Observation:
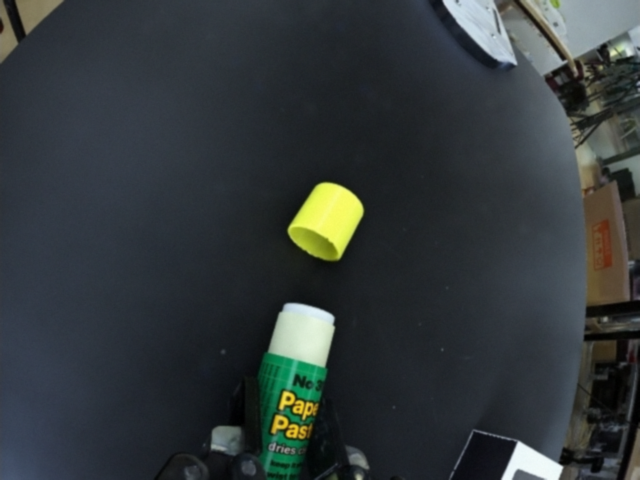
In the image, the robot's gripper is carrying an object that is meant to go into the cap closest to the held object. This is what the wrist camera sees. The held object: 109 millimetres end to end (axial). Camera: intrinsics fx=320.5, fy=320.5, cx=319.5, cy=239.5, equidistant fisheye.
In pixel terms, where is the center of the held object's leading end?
[309, 311]
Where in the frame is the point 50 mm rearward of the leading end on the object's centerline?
[281, 413]
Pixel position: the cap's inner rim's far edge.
[309, 252]
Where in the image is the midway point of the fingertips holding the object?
[280, 399]
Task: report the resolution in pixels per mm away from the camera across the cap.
0.8
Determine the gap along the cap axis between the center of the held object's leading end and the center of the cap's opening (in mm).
30.9 mm
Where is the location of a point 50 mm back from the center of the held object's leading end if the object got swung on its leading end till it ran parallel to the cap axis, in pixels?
[257, 403]
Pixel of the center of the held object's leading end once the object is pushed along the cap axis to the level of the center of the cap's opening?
[338, 258]
